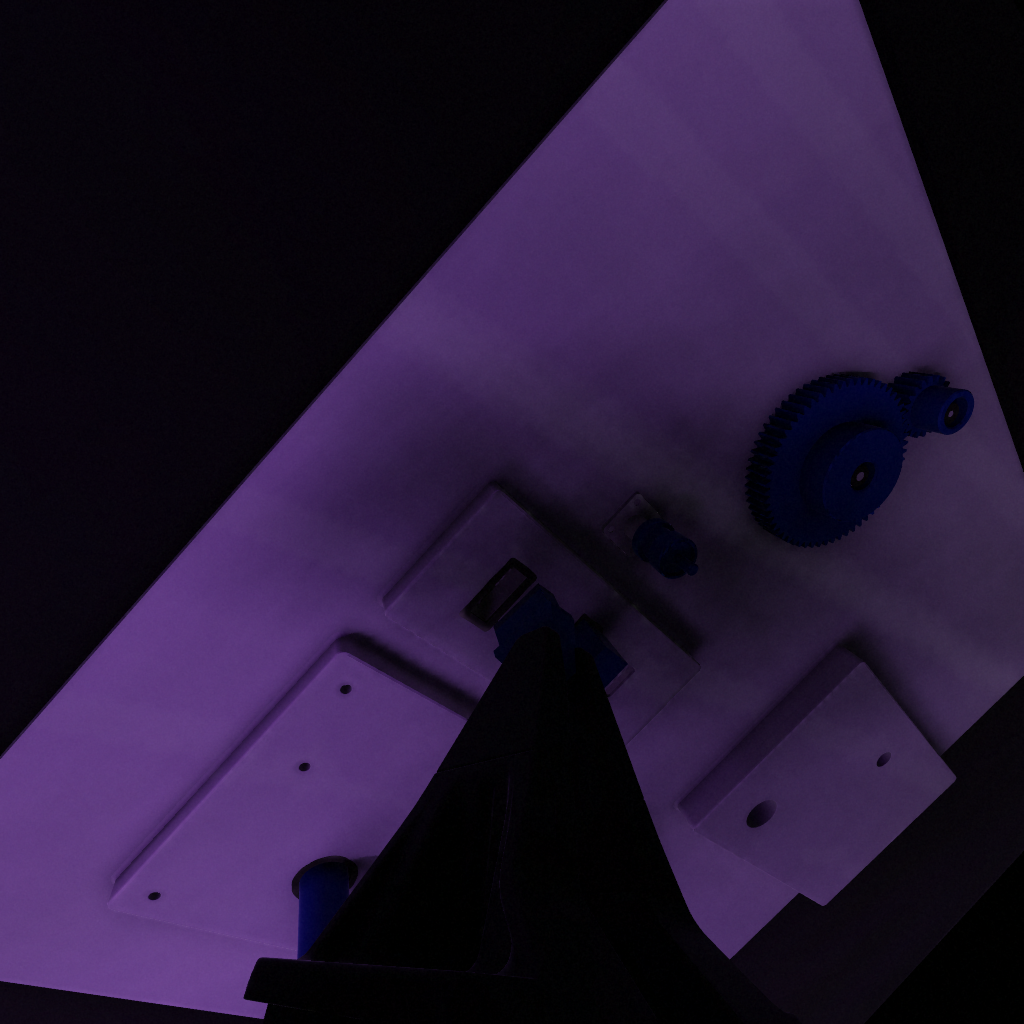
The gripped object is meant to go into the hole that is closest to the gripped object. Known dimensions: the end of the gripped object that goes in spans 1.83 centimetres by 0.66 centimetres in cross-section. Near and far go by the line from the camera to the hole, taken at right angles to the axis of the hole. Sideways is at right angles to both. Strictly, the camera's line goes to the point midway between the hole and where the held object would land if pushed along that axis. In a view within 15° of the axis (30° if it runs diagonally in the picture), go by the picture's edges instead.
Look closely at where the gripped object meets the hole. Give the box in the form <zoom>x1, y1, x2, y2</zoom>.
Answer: <zoom>400, 490, 560, 650</zoom>
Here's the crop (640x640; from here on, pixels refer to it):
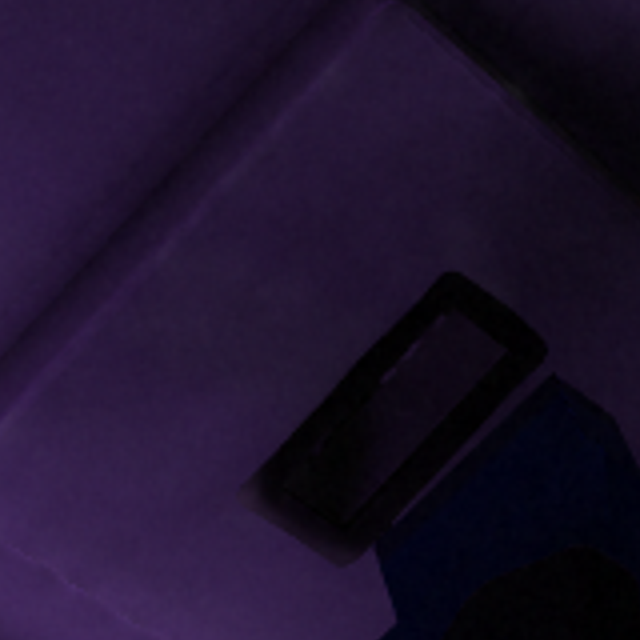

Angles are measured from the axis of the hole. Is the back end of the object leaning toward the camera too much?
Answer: No

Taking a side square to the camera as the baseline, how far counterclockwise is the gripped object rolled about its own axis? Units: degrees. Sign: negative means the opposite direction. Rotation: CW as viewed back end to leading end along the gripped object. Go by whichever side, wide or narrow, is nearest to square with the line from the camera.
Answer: 27

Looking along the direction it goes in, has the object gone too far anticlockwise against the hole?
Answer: Yes

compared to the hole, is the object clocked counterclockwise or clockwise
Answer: counterclockwise

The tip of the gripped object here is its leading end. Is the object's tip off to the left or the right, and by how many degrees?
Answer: The right, 7°

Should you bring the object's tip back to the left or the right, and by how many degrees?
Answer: The left, 7°

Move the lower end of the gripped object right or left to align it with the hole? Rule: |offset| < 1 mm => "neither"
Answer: left

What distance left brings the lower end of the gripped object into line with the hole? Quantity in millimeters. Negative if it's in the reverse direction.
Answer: 4

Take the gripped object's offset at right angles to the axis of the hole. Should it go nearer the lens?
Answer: No

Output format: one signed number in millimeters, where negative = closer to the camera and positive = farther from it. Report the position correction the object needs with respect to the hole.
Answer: 2
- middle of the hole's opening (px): [396, 420]
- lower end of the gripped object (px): [492, 480]
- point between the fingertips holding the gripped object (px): [598, 614]
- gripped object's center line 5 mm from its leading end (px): [511, 527]
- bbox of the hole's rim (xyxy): [277, 303, 514, 534]
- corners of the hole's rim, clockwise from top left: [449, 303], [514, 354], [345, 534], [277, 488]
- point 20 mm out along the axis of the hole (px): [480, 565]
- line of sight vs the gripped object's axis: 43°
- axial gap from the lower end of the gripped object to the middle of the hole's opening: 16 mm
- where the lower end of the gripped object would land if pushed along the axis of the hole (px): [425, 373]
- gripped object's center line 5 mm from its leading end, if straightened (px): [516, 519]
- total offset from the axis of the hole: 4 mm
